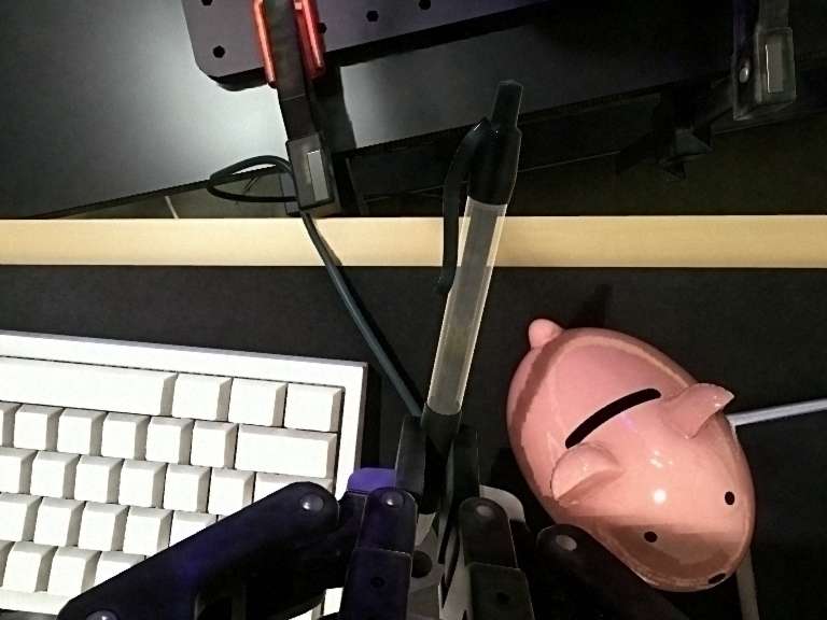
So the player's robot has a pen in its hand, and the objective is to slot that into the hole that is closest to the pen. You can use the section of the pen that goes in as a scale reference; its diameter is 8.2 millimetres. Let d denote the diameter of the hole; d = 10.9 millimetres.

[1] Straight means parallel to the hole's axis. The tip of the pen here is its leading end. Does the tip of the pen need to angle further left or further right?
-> Further right
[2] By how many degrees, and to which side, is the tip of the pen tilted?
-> 5° to the left
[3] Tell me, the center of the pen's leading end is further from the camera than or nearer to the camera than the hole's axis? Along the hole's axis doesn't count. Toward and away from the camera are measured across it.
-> nearer
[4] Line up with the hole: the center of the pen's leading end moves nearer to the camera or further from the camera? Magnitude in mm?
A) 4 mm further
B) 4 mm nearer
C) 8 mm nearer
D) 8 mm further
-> D
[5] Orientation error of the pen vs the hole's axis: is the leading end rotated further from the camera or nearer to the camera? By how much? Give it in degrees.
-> 8° nearer
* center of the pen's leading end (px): x=415, y=541
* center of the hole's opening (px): x=417, y=563
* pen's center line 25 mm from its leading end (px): x=427, y=483
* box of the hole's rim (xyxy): [401, 550, 432, 578]
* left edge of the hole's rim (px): x=401, y=562
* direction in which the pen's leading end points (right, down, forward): [-0.15, 0.88, 0.46]
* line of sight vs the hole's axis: 33°
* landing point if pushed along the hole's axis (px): x=411, y=585
